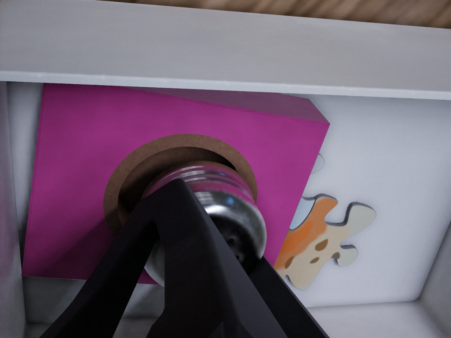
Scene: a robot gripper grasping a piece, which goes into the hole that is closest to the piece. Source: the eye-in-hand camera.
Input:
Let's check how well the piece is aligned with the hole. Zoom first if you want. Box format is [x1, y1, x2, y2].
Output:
[120, 68, 390, 338]
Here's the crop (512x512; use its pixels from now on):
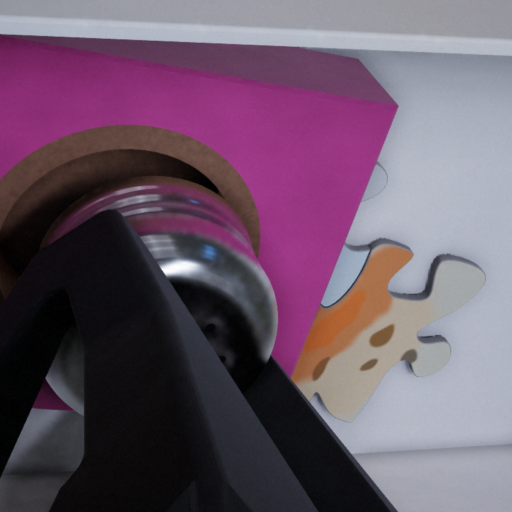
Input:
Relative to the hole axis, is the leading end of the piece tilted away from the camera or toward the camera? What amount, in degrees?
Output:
toward, 1 degree
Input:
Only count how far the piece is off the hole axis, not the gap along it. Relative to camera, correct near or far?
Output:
Near
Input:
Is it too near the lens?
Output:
No
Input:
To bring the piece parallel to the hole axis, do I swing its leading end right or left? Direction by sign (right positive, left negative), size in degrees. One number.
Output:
-2
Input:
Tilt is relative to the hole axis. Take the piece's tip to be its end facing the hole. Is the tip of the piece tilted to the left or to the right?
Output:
The tip is tilted to the right.
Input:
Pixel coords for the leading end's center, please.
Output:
(145, 268)
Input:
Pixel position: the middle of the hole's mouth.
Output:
(118, 255)
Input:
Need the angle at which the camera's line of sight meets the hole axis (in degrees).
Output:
35 degrees
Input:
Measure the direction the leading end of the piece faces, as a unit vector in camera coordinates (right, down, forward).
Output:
[-0.17, -0.52, 0.83]
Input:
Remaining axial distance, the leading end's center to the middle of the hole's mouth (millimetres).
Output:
1 mm
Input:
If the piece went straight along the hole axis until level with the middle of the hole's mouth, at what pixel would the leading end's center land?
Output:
(143, 262)
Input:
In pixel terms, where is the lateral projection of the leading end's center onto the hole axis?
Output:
(119, 261)
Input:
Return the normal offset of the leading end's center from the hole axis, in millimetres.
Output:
4 mm
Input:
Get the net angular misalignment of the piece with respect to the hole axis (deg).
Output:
2 degrees
